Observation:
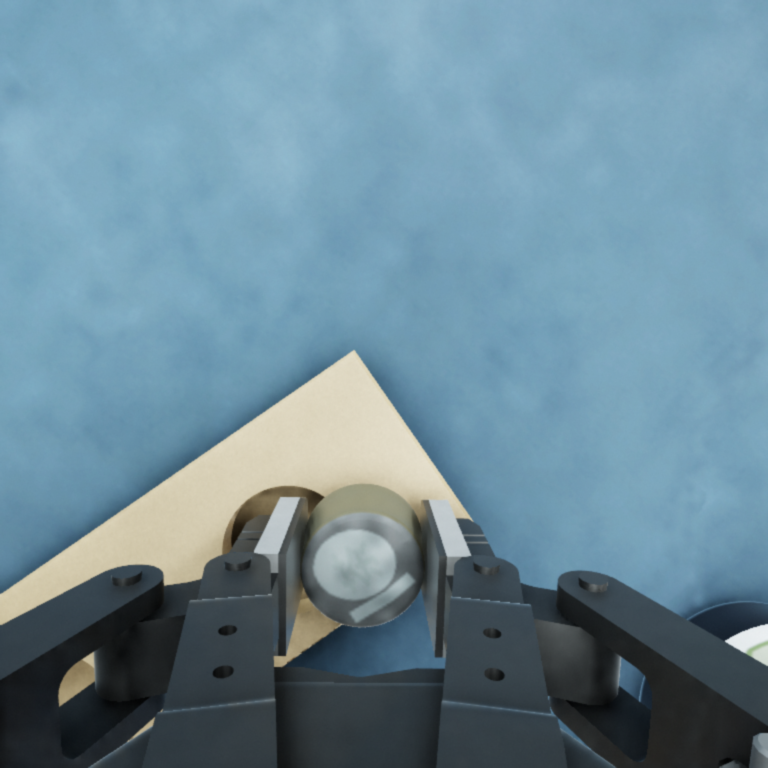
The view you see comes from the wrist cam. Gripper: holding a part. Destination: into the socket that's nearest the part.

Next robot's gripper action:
Tilt the part's back end 9° closer to the camera, pivoting on its leading end. Move the part 19.0 mm left and 8.5 mm farther from the camera. Then push it straight in.

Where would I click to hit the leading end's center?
(363, 539)

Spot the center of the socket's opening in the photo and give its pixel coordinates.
(287, 550)

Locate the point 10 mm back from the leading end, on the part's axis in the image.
(363, 556)

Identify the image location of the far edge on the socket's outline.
(272, 613)

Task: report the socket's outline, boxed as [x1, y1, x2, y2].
[222, 485, 352, 615]

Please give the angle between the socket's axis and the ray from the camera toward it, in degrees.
17

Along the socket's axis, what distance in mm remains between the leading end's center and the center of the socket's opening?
5.0 mm

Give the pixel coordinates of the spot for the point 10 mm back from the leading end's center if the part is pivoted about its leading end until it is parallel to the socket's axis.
(363, 550)

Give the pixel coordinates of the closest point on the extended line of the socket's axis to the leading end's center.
(285, 555)

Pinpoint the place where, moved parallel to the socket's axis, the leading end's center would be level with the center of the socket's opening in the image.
(363, 534)

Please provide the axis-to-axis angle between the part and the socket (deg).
9
